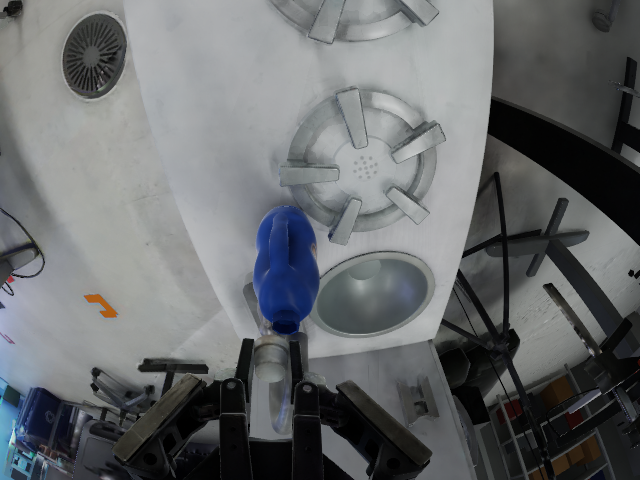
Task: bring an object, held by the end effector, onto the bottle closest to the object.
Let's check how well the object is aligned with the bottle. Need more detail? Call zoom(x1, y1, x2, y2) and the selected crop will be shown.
zoom(210, 290, 330, 410)
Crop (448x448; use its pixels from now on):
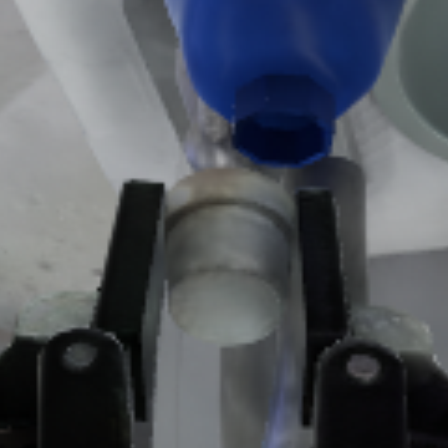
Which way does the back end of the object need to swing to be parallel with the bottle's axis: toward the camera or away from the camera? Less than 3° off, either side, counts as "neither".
away
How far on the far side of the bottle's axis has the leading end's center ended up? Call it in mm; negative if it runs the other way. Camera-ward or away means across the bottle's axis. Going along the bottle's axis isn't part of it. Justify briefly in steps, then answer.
Leading end at x=228, y=218, bottle at x=283, y=139
Gap along the axis ≈ 14.6 mm
Pushed straight on, it lands at x=231, y=153
Its miss has a component of 15.6 px away from the camera
Scale that way ≈ 3.05 px/mm
Offset = 15.6 / 3.05 = 5.1 mm
Answer: 5.1
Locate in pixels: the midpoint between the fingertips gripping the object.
x=228, y=225
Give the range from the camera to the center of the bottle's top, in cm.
19.9 cm
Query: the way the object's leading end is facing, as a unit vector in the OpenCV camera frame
[-0.11, -0.30, 0.95]
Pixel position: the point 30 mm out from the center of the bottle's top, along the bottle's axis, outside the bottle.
x=283, y=282
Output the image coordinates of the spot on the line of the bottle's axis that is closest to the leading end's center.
x=283, y=206
